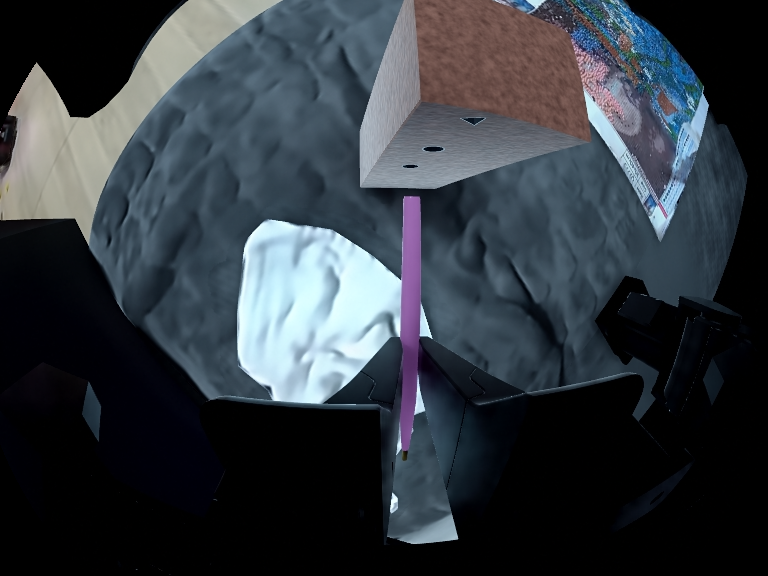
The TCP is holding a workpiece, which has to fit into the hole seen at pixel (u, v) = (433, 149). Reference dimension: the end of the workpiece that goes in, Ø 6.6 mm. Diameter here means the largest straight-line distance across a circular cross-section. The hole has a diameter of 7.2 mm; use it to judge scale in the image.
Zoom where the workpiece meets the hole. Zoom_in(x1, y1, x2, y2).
zoom_in(300, 100, 510, 310)
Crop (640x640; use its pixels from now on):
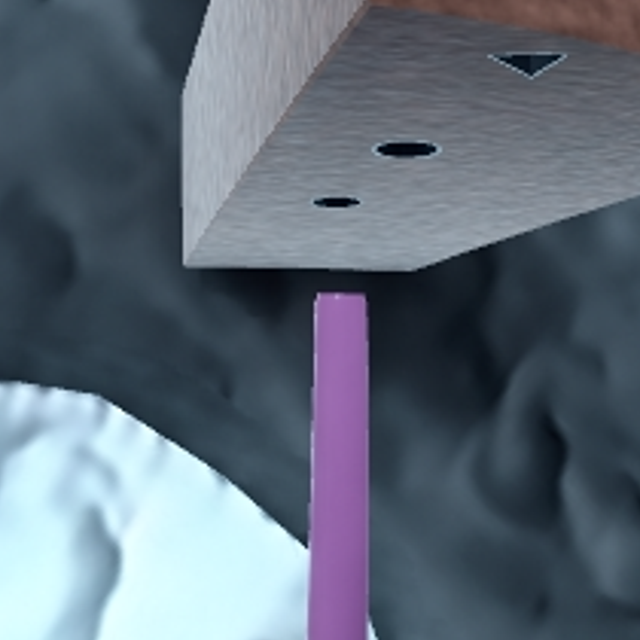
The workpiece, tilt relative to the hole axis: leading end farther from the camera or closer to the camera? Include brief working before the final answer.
Leading end at (340, 294)
30 mm back along its center line: (338, 566)
If it were straight, that would be at (341, 574)
The difference has a component of 6.0 px farther from the camera
At about 1.92 px/mm, that's 6.0 / 1.92 = 3.1 mm
Its rear end leans asin(3.1 / 30) = 6° that way, so its leading end points closer to the camera
Answer: closer
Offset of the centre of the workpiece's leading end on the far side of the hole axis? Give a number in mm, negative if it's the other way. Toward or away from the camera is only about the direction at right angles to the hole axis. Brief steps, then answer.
Leading end at (340, 294), hole at (406, 149)
Gap along the axis ≈ 18.1 mm
Pushed straight in, it lands at (337, 130)
Its miss has a component of 20.1 px closer to the camera
Scale that way ≈ 2.44 px/mm
Offset = 20.1 / 2.44 = 8.2 mm
Answer: -8.2
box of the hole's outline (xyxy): [375, 141, 437, 157]
